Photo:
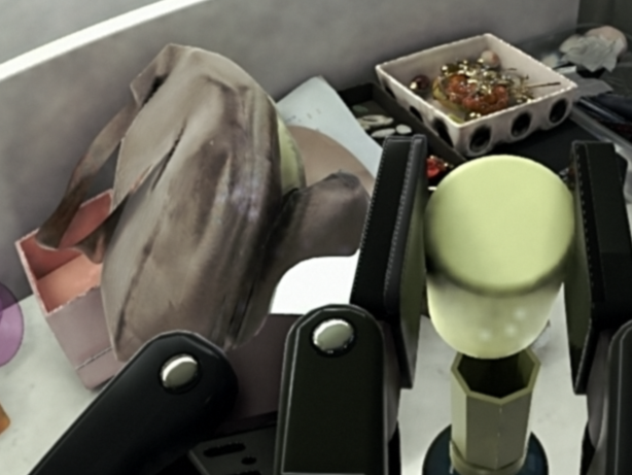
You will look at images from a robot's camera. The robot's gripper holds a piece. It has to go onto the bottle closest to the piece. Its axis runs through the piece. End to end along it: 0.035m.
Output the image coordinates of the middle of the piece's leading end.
(490, 301)
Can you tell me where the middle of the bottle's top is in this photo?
(496, 366)
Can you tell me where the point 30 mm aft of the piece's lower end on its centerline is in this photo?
(495, 235)
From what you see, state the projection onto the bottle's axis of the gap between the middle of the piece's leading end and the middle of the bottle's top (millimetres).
22.3 mm
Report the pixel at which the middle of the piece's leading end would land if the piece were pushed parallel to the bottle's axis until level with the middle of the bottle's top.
(487, 366)
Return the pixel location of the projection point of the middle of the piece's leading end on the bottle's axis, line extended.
(500, 301)
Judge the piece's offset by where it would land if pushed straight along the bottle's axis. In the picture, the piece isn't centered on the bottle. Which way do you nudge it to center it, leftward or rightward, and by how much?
Rightward, 2.2 mm
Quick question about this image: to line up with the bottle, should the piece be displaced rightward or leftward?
It should be displaced rightward.
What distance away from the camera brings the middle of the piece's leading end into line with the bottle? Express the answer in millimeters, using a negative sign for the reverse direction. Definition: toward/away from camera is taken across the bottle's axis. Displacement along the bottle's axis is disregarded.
+0.2
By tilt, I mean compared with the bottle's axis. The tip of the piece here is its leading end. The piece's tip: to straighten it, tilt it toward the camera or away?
Toward, by 22°.
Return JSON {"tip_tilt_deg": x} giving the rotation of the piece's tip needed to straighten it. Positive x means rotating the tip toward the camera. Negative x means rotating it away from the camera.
{"tip_tilt_deg": 22}
